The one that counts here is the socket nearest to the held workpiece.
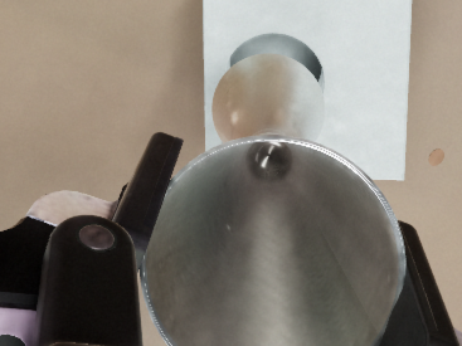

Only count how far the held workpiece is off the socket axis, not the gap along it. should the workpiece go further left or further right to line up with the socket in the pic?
further right
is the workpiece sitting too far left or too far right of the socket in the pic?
too far left
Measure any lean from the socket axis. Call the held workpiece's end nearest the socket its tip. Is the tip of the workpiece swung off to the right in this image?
No.
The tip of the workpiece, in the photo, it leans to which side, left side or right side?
left
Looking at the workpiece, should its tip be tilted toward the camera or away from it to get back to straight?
toward
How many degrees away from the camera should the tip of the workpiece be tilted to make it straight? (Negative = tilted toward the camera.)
-8°
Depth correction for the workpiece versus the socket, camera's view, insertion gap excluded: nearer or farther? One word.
farther
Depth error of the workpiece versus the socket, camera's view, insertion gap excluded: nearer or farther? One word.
nearer
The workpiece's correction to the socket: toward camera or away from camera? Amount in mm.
Away from camera, 1 mm.
